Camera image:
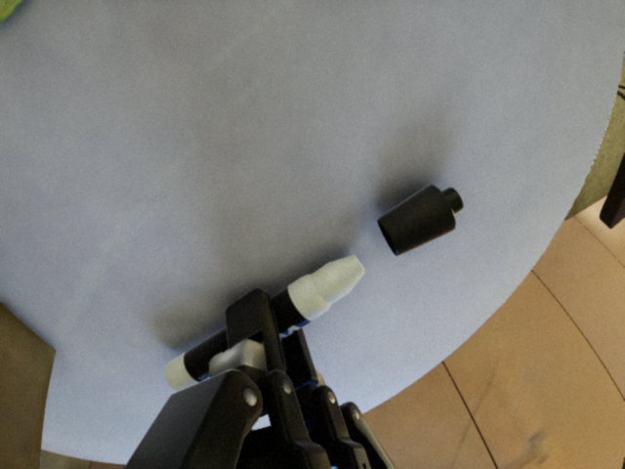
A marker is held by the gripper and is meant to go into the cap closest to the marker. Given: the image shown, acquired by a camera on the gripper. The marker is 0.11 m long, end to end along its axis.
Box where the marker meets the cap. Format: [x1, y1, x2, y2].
[270, 110, 490, 330]
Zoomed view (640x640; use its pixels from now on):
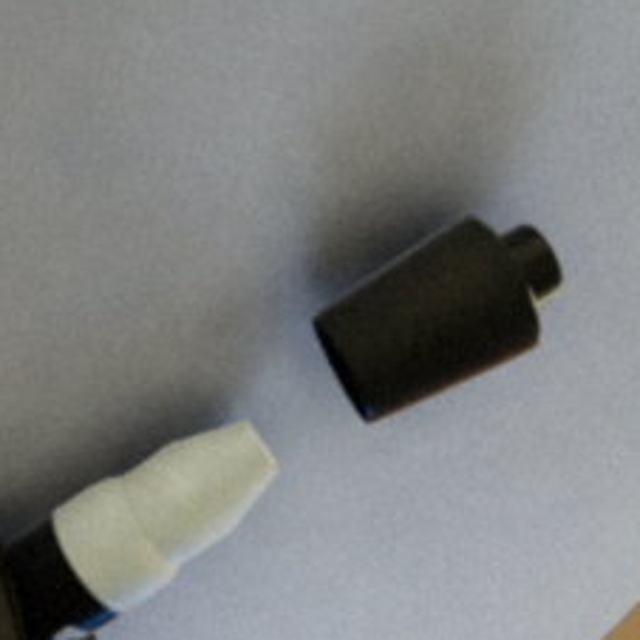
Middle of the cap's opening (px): [342, 369]
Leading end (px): [262, 445]
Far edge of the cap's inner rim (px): [336, 373]
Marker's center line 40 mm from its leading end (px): [27, 600]
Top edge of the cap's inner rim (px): [314, 316]
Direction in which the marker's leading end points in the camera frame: [0.81, -0.57, -0.13]
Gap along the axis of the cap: 13.2 mm
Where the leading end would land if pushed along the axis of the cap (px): [348, 398]
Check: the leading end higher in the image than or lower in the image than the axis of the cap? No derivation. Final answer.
Lower
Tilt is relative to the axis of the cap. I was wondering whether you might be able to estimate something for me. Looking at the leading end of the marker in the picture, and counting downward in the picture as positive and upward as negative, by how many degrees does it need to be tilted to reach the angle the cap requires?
+7°
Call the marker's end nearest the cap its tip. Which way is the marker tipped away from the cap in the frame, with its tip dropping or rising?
rising
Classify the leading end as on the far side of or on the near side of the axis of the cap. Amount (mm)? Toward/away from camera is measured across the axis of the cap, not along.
Hard to tell from this view: probably between 1.0 mm to the near side and 12.0 mm to the far side. A closer look or another angle would help.
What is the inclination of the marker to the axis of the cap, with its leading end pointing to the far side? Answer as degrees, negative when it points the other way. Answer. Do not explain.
-3
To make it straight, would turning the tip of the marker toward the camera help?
No
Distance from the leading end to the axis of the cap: 9.7 mm
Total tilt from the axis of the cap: 8°
